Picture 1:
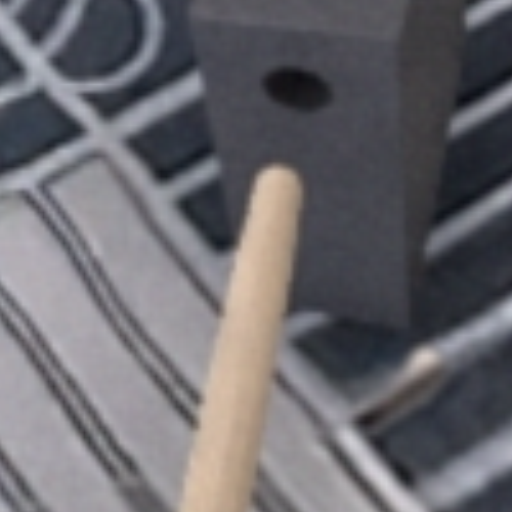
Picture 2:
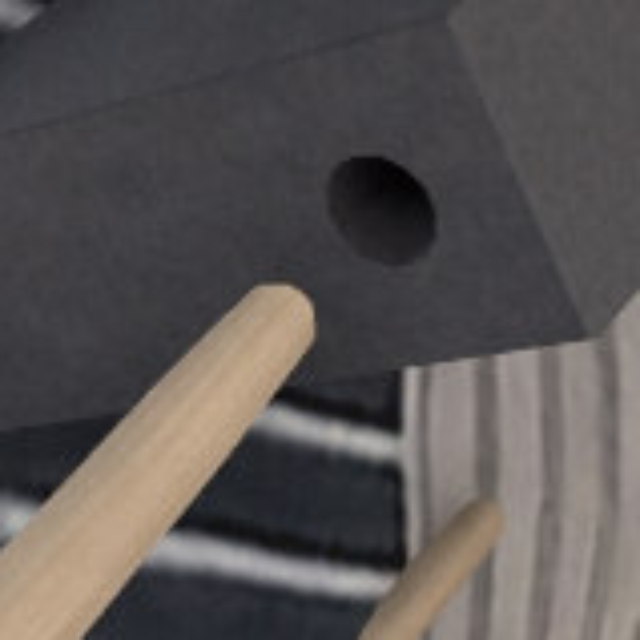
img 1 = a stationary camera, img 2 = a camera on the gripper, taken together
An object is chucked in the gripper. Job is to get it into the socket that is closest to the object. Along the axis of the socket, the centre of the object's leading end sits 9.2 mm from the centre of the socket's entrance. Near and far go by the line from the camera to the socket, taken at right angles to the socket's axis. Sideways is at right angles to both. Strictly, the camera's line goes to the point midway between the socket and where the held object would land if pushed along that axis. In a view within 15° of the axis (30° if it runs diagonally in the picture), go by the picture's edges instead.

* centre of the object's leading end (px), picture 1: (281, 175)
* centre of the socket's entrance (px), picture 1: (297, 89)
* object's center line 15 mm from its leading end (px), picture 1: (251, 324)
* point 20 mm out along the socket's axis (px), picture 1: (248, 278)
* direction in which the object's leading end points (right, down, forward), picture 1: [0.25, -0.76, 0.60]
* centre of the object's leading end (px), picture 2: (289, 307)
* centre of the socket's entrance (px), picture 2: (380, 211)
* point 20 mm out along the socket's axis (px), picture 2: (174, 411)
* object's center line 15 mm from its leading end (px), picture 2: (138, 482)
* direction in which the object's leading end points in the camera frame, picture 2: [0.52, -0.56, 0.64]
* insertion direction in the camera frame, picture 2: [0.57, -0.52, 0.64]
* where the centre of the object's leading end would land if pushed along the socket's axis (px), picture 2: (379, 219)
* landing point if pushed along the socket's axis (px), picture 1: (302, 92)
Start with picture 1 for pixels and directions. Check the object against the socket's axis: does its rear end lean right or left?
right
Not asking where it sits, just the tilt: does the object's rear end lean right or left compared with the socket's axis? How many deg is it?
3° right
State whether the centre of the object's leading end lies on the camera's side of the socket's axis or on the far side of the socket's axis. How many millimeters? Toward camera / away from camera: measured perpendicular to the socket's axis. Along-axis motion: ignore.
0 mm
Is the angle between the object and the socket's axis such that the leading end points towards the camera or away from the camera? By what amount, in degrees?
2° away
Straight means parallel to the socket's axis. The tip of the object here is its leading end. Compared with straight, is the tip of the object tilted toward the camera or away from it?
The tip is tilted 2° away from the camera.
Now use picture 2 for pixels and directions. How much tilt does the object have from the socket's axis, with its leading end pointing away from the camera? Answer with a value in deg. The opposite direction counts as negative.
0
